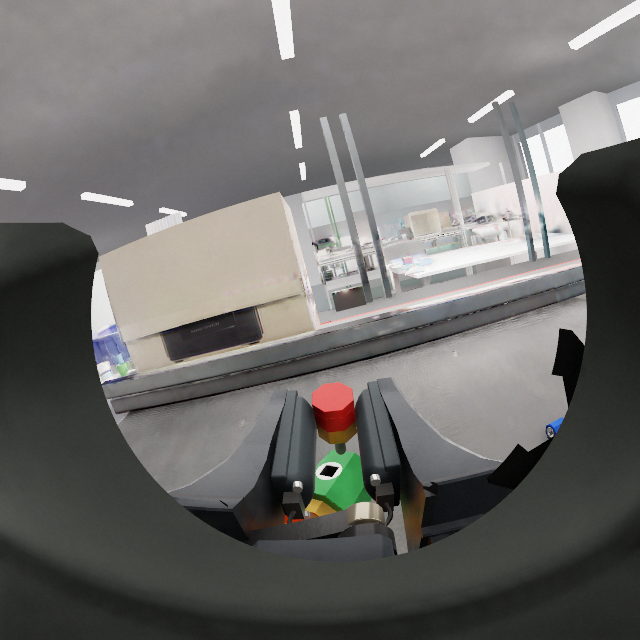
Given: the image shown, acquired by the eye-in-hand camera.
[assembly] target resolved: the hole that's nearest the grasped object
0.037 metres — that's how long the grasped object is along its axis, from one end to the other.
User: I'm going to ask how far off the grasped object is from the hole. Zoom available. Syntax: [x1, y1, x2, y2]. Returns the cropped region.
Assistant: [280, 380, 410, 510]
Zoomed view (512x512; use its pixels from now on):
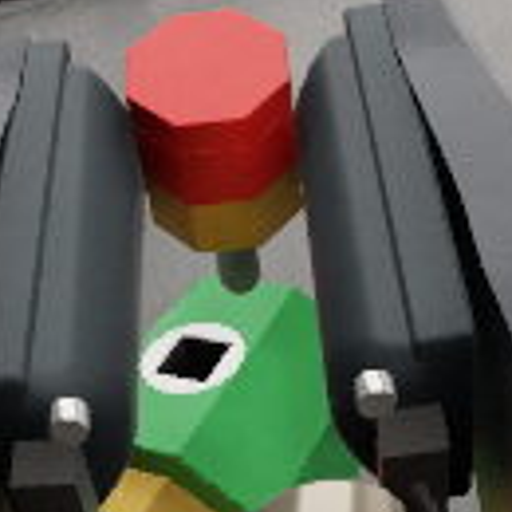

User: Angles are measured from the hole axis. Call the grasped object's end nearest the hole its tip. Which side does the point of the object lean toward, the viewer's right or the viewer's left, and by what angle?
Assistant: The viewer's left, 3°

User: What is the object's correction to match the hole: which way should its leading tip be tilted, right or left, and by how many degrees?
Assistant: Right, 3 degrees

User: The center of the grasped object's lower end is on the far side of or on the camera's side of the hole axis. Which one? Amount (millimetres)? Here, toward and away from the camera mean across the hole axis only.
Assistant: camera's side, 1.3 mm

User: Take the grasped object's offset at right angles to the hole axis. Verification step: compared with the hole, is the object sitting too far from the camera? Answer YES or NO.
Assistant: NO

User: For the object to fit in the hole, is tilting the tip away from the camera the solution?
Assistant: No

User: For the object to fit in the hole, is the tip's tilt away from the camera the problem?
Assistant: Yes
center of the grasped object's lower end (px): (241, 283)
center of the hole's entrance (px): (192, 357)
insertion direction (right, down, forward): [0.24, 0.94, 0.23]
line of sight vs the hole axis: 51°
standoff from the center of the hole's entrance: 9.9 mm
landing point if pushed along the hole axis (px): (258, 344)
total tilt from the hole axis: 18°
